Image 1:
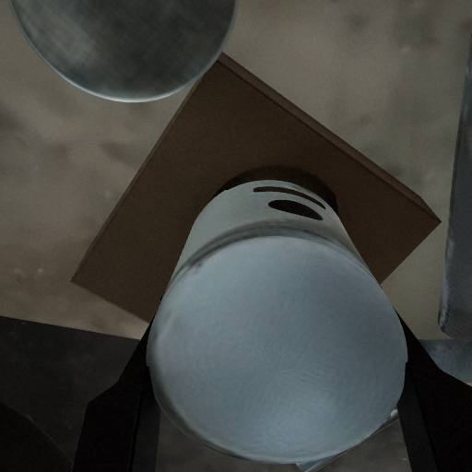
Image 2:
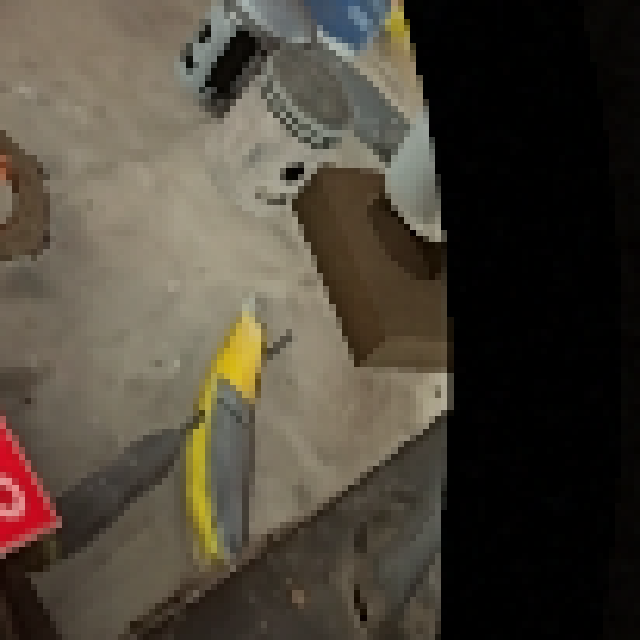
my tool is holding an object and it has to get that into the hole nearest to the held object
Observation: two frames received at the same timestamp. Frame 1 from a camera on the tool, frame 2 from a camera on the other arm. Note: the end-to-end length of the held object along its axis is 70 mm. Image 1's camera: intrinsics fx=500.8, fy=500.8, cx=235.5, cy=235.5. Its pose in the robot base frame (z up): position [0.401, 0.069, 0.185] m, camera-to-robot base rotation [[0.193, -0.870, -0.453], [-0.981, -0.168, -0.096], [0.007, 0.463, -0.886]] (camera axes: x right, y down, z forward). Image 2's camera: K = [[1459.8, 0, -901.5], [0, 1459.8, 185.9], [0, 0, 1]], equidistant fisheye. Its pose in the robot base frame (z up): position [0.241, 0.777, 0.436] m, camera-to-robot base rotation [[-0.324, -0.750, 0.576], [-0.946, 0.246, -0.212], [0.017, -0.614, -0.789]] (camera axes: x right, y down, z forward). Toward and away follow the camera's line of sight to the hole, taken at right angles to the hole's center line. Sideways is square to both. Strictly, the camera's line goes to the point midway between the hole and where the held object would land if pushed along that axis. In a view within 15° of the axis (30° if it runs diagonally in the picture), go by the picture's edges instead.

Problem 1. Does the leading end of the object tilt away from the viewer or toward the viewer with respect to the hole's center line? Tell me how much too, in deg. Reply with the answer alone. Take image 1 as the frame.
Away, 9 degrees
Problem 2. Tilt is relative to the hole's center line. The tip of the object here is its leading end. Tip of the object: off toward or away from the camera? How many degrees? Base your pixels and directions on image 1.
Away, 9°
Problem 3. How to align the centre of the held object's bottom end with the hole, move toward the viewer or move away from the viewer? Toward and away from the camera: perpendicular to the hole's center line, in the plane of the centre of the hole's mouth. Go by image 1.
Away
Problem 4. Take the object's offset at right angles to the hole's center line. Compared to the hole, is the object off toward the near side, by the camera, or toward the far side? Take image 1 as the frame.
Toward the near side, 4.2 mm.
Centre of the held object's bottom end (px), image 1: (265, 258)
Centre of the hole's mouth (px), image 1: (271, 234)
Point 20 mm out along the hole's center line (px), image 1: (275, 260)
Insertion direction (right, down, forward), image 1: [-0.01, -0.46, 0.89]
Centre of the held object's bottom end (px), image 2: (426, 203)
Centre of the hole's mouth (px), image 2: (405, 234)
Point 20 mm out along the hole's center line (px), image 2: (427, 211)
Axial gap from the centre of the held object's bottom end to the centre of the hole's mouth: 24.7 mm
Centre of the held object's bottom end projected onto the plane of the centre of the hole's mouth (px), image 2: (399, 232)
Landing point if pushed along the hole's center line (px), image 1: (261, 226)
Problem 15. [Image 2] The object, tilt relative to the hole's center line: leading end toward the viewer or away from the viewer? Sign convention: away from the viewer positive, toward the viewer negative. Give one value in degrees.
3
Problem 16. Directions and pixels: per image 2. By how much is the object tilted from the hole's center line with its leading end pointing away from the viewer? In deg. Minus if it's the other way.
3
